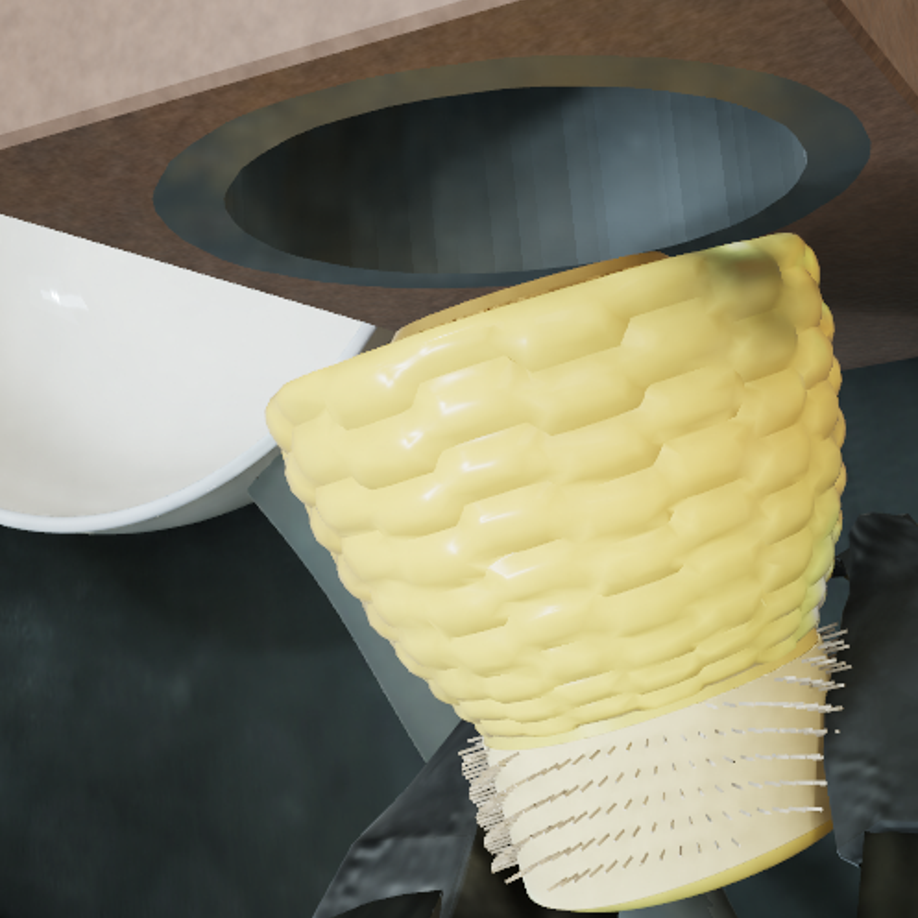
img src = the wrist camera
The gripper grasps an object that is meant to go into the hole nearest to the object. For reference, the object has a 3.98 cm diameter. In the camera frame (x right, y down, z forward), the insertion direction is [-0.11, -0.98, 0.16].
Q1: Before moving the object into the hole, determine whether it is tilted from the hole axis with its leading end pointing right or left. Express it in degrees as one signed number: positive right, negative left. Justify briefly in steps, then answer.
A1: Leading end at (529, 293)
30 mm back along its center line: (656, 699)
If it were straight, that would be at (572, 725)
The difference has a component of 87.7 px right
At about 14.54 px/mm, that's 87.7 / 14.54 = 6.0 mm
Its rear end leans asin(6.0 / 30) = 12° that way, so its leading end points left
=> -12
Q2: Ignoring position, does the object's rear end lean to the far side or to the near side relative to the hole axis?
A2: Far side
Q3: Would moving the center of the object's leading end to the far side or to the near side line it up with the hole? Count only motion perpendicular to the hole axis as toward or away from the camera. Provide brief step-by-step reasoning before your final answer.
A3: Leading end at (529, 293), hole at (522, 195)
Gap along the axis ≈ 7.9 mm
Pushed straight in, it lands at (518, 184)
Its miss has a component of 10.9 px to the near side
Scale that way ≈ 4.35 px/mm
Offset = 10.9 / 4.35 = 2.5 mm
=> Far side
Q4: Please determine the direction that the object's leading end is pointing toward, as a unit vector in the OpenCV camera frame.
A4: [-0.30, -0.95, -0.03]
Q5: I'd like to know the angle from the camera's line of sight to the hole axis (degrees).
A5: 72°
